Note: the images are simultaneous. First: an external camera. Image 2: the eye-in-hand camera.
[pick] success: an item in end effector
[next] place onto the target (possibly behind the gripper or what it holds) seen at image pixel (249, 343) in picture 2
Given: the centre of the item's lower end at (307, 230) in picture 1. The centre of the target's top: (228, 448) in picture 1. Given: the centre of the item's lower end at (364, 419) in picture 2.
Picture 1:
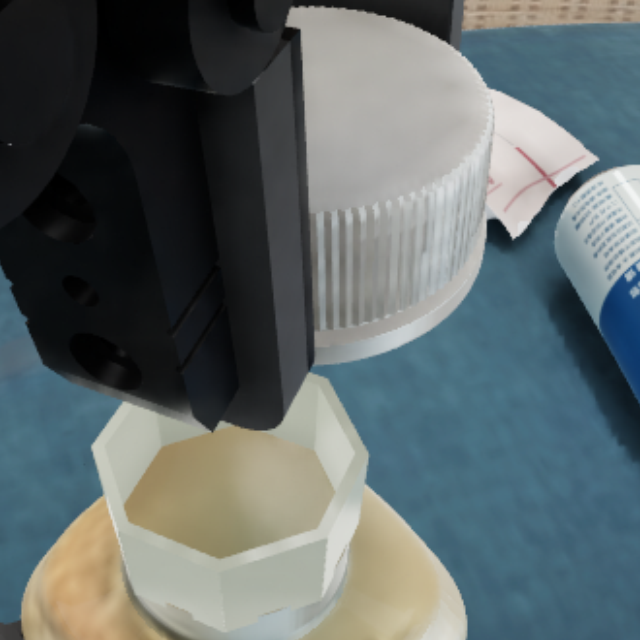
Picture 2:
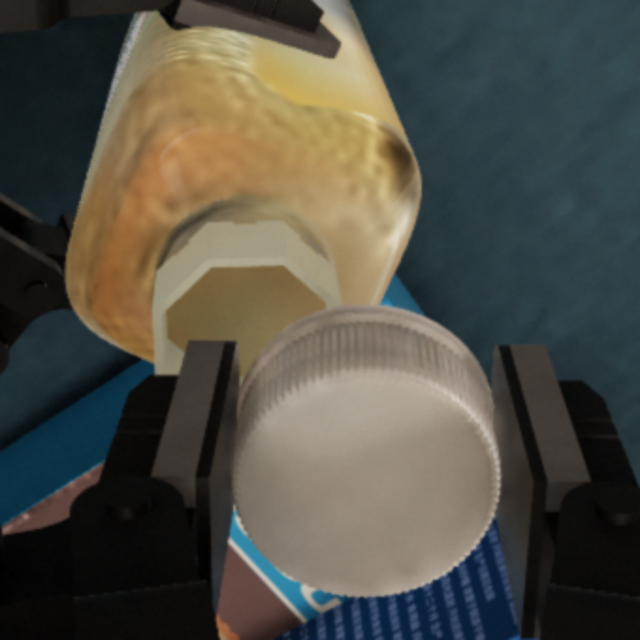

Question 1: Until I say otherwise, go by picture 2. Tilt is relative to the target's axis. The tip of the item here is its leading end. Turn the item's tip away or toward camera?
toward
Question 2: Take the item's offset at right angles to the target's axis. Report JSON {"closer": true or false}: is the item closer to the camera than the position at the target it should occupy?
{"closer": false}
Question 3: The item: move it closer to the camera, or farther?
Closer
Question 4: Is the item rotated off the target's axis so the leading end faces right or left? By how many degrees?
5 degrees right
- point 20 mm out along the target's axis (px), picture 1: (220, 319)
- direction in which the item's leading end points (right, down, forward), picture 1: [0.06, 0.52, 0.85]
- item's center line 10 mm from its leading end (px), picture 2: (366, 457)
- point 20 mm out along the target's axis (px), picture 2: (254, 409)
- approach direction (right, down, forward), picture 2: [-0.12, -0.37, 0.92]
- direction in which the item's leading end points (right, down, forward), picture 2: [-0.03, -0.36, 0.93]
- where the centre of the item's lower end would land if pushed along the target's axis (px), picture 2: (350, 352)
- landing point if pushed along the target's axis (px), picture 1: (303, 361)
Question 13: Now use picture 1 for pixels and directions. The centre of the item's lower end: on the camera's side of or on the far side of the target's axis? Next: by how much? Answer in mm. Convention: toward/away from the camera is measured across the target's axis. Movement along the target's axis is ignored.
13 mm to the far side
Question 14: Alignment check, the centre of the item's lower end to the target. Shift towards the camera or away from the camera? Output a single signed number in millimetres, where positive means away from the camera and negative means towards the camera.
-13
